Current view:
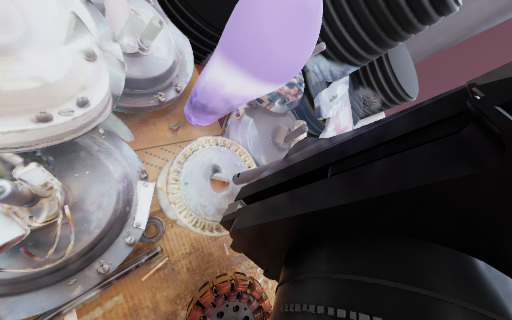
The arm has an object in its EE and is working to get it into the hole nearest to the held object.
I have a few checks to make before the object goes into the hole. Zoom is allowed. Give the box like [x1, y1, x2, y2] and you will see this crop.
[190, 130, 290, 230]
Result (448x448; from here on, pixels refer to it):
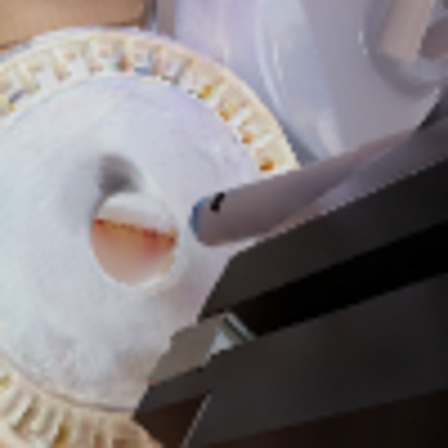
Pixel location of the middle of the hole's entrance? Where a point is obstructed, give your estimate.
(136, 238)
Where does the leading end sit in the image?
(212, 222)
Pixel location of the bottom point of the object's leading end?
(219, 248)
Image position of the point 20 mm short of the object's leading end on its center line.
(252, 211)
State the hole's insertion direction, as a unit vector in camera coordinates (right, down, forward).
[-0.56, 0.20, 0.80]
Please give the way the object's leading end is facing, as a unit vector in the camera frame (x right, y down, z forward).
[-0.56, 0.21, 0.80]
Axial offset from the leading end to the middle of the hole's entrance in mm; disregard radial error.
Unclear at this size: roughly 13 to 40 mm. A closer look would help.
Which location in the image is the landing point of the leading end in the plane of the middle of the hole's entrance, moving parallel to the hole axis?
(159, 234)
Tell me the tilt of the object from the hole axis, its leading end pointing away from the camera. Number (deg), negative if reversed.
0
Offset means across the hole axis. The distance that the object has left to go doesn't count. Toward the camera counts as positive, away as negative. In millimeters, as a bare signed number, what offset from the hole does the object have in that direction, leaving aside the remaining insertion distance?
-7.5
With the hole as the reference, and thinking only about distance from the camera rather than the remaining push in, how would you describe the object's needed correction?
Closer to the camera
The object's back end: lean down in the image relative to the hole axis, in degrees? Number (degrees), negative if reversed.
-1
